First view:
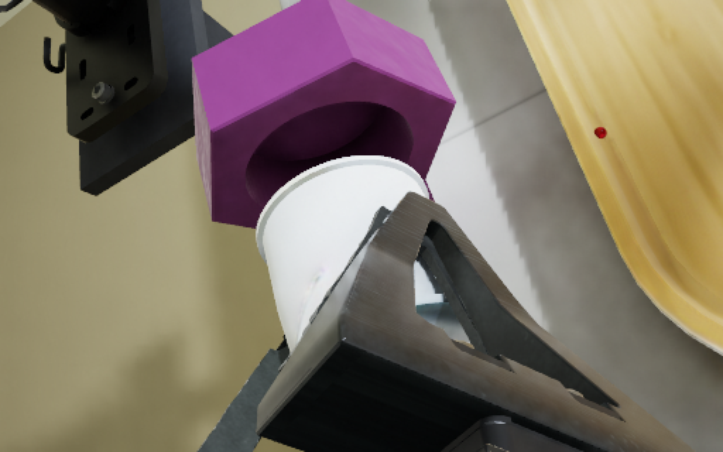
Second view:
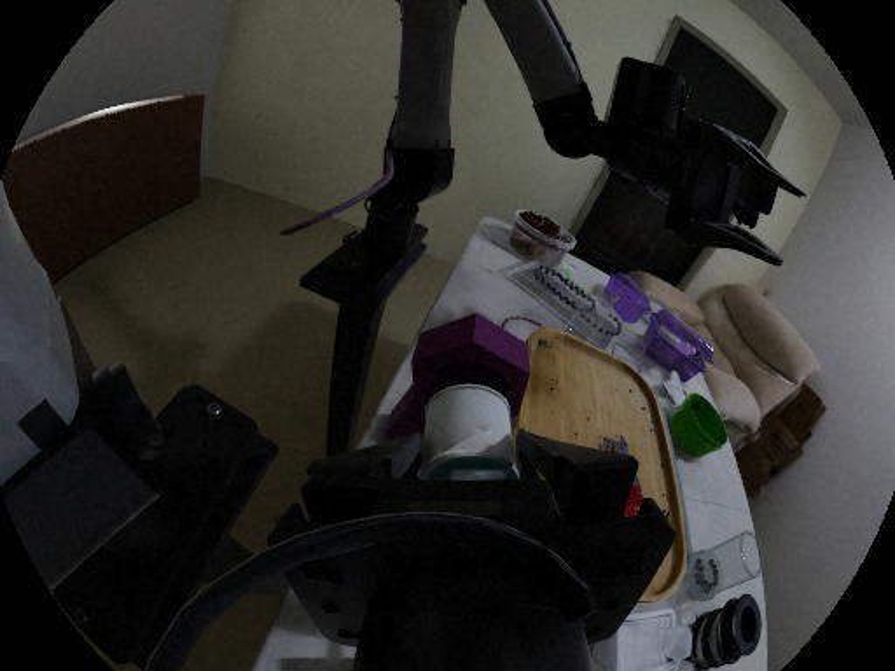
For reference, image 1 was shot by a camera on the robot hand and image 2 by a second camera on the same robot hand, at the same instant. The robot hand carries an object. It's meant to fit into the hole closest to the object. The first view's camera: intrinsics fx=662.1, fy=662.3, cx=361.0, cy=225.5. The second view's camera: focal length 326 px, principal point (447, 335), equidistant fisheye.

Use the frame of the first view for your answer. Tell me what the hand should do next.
Tilt the object's rear end 8 deg further from the camera, pivoting on its leading end. Move the object 0.0023 m to the right and 0.0050 m further from the camera. Then guide it straight in.
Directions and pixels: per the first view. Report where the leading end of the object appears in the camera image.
(343, 221)
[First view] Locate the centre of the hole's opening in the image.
(331, 164)
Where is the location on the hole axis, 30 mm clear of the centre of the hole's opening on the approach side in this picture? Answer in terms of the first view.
(362, 247)
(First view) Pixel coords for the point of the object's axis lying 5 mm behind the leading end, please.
(348, 234)
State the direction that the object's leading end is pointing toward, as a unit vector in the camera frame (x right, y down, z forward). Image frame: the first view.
[-0.29, -0.73, 0.61]
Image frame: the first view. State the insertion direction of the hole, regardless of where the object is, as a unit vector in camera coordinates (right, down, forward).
[-0.31, -0.81, 0.50]
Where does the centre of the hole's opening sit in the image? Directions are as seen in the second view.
(468, 391)
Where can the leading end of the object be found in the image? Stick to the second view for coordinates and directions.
(467, 415)
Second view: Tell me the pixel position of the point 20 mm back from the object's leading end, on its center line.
(467, 442)
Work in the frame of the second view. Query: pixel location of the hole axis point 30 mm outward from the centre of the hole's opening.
(463, 430)
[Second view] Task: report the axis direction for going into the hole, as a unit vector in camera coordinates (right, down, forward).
[0.14, -0.62, 0.77]
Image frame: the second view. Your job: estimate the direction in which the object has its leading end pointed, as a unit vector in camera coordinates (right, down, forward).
[0.04, -0.55, 0.83]
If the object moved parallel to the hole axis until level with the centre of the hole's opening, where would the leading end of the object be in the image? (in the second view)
(471, 385)
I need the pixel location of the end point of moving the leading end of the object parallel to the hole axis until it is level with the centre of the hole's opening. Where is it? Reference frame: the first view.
(320, 158)
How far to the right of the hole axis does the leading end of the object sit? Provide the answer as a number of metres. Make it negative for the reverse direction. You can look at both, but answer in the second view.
0.0014
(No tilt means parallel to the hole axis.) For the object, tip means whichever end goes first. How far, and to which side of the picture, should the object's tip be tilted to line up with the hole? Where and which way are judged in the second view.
5° to the right
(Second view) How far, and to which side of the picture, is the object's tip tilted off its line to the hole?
5° to the left
